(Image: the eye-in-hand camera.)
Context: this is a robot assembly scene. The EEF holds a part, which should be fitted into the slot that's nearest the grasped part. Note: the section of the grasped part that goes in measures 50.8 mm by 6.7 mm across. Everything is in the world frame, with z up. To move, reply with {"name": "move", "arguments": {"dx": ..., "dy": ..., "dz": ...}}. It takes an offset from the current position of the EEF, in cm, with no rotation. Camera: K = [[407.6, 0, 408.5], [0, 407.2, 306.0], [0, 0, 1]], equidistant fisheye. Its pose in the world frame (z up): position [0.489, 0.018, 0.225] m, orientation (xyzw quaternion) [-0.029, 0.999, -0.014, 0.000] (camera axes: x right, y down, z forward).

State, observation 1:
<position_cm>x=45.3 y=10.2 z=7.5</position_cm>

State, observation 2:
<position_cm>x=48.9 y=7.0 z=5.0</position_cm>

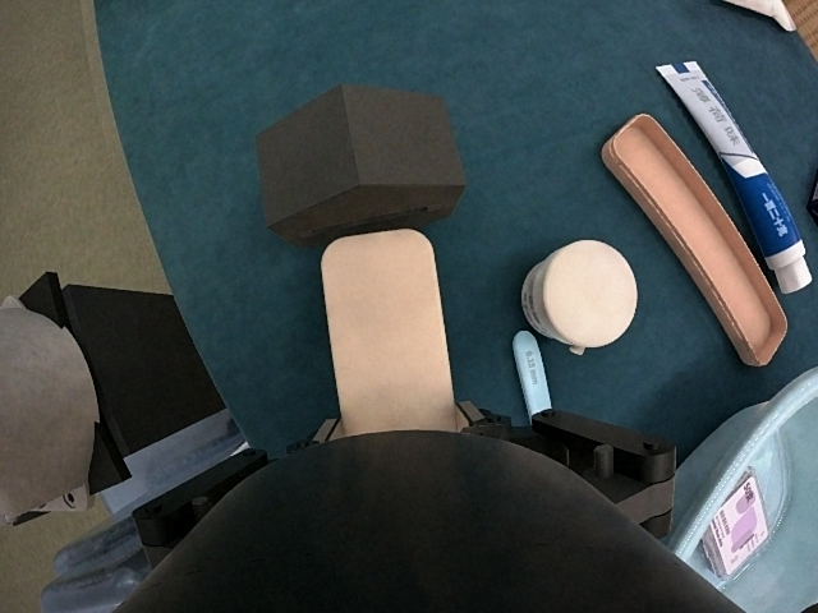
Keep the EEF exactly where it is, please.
{"name": "move", "arguments": {"dx": 0.0, "dy": 0.0, "dz": 0.0}}
